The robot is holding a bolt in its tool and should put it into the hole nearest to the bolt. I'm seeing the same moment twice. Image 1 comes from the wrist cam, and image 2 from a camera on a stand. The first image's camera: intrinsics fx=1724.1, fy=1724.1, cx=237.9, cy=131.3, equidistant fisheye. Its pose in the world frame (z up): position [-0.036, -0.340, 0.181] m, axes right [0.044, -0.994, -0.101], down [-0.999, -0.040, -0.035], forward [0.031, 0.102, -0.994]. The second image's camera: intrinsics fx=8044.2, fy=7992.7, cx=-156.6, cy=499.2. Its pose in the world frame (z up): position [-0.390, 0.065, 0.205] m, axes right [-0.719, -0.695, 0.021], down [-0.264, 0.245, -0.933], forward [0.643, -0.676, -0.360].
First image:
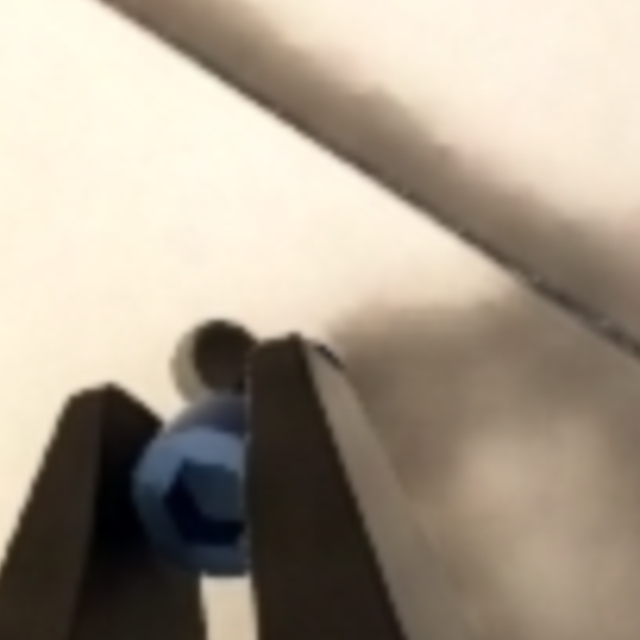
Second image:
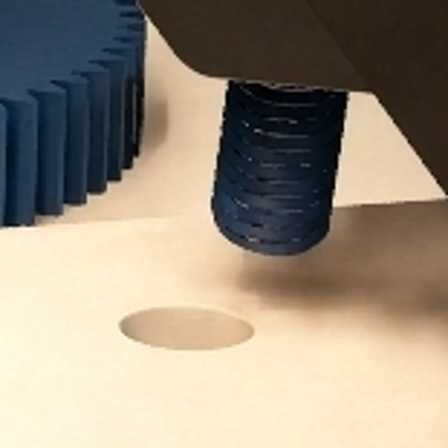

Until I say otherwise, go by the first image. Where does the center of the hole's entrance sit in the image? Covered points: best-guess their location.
[219, 367]

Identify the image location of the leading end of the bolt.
[302, 378]

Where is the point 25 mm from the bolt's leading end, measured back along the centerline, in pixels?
[221, 489]

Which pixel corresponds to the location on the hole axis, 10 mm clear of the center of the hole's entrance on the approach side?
[206, 379]

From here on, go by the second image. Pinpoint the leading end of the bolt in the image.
[269, 219]

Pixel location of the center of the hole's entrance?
[186, 326]

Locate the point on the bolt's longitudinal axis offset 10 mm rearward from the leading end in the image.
[286, 101]

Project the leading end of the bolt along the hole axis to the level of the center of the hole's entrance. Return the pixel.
[265, 298]

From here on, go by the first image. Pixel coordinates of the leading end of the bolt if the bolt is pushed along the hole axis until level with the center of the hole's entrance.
[306, 371]

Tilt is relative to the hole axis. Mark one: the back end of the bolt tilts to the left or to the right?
left

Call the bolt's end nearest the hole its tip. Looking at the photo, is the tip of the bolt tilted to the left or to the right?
To the right.

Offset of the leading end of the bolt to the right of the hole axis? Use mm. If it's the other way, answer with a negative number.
8

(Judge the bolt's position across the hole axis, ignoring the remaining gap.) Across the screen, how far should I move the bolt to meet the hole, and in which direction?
8 mm to the left

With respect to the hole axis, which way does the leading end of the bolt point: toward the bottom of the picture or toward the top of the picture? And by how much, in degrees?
Up, 14°

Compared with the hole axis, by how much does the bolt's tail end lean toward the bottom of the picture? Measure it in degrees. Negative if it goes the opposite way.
14
